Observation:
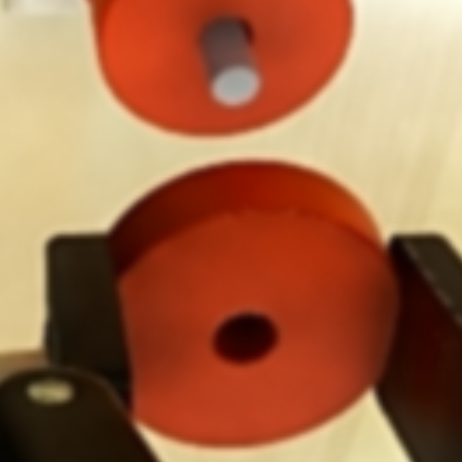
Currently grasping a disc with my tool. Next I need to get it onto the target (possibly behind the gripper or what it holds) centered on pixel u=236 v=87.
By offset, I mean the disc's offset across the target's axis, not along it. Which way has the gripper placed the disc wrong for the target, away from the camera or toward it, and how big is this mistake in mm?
Away from the camera, 5 mm.

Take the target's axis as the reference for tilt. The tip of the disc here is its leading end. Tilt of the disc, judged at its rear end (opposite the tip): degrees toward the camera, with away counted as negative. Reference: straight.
10°

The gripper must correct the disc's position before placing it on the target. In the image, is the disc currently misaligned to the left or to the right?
To the left
